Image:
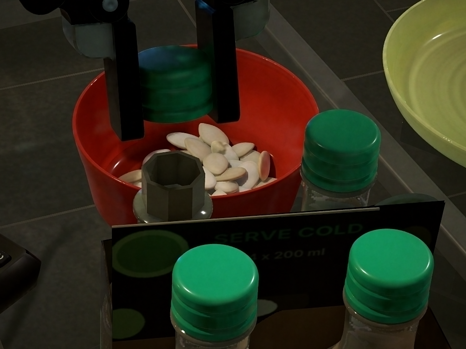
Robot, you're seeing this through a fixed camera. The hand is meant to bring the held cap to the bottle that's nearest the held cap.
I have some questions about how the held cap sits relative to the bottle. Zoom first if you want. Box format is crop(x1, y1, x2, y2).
crop(60, 0, 280, 220)
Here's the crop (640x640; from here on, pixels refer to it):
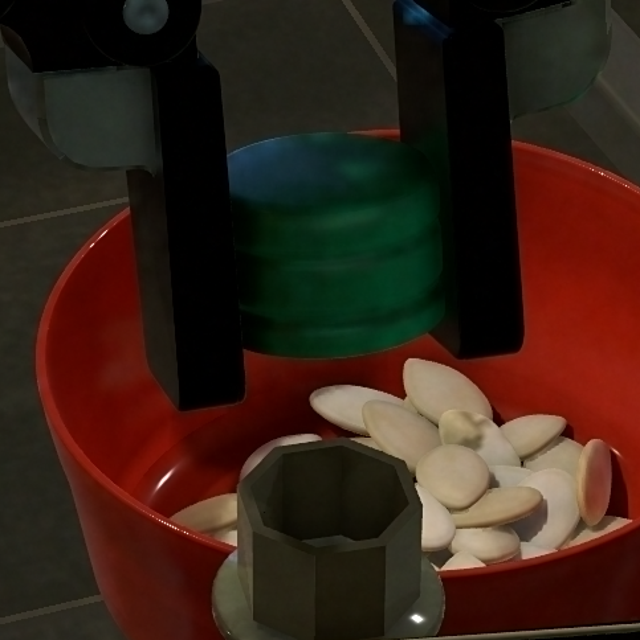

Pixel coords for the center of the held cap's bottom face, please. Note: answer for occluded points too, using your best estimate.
(328, 315)

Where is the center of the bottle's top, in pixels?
(329, 494)

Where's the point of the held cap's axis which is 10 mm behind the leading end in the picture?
(322, 229)

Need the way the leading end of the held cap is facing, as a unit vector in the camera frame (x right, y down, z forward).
[0.05, 0.90, 0.43]

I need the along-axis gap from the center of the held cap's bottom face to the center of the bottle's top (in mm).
22

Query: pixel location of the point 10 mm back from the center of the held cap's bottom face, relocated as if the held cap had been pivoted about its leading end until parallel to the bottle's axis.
(329, 241)

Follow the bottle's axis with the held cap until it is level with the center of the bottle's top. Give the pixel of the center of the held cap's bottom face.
(325, 472)

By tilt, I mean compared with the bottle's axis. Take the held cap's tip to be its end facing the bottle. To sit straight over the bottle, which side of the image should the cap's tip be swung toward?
Left

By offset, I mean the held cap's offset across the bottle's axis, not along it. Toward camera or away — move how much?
4 mm toward the camera.

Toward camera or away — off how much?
4 mm away from the camera.

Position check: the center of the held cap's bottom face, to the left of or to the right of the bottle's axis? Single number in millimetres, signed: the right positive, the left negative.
0

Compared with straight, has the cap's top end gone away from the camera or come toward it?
Away

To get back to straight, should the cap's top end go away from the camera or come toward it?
Toward
